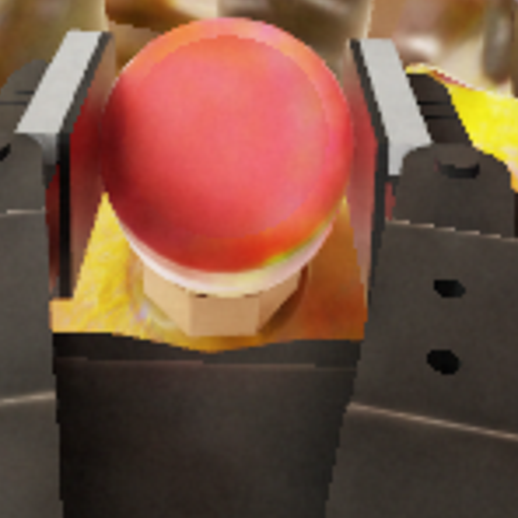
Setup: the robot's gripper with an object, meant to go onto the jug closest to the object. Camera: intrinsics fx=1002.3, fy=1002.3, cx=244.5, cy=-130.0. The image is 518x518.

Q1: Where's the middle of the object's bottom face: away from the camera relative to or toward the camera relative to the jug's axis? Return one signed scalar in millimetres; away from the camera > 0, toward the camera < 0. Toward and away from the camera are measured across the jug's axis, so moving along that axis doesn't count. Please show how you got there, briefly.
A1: Leading end at (226, 173), jug at (222, 216)
Gap along the axis ≈ 24.5 mm
Pushed straight on, it lands at (223, 245)
Its miss has a component of 29.0 px toward the camera
Scale that way ≈ 5.49 px/mm
Offset = 29.0 / 5.49 = 5.3 mm
Final answer: -5.3
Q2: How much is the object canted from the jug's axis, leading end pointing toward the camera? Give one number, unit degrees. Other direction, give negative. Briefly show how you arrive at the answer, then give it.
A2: If it were straight, the object would be seen about 29° from end-on
It's seen about 14° from end-on
Its top leans 29 - 14 = 15° toward the camera, so its leading end points away from the camera
Final answer: -15
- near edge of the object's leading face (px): (221, 297)
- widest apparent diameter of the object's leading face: 235 px
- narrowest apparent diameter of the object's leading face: 229 px
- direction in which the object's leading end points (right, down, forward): [-0.02, 0.51, 0.86]
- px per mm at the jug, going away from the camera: 5.4
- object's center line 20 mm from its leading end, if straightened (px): (229, 101)
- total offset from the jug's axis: 5.3 mm
